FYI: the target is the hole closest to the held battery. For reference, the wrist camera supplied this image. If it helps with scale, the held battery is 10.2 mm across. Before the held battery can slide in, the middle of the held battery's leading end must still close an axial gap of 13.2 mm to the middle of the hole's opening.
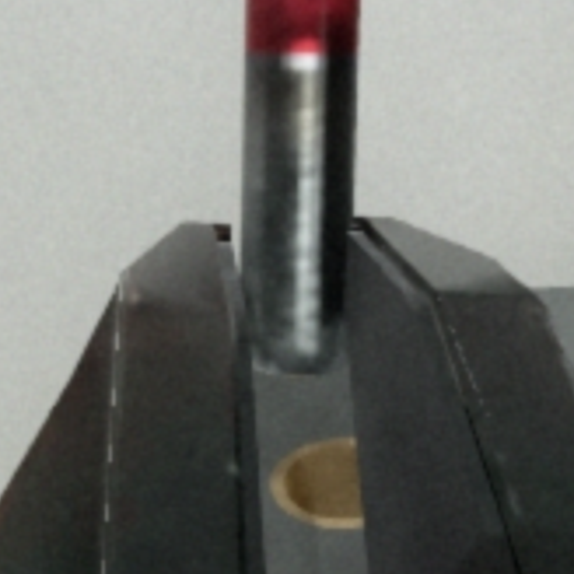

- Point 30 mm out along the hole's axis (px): (320, 194)
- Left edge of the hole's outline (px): (283, 483)
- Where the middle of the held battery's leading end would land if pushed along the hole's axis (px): (304, 483)
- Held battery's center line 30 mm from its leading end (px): (301, 40)
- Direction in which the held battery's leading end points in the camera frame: [-0.01, 0.99, 0.12]

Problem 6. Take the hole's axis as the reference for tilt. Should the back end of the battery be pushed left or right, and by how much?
Left, 6°
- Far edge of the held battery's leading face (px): (291, 347)
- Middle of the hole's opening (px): (342, 480)
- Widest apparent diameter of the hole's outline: 119 px
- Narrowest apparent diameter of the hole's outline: 73 px

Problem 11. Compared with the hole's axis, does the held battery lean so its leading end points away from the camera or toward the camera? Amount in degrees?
Toward, 13°

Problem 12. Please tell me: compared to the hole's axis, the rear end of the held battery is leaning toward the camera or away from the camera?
Away
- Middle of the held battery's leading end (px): (293, 364)
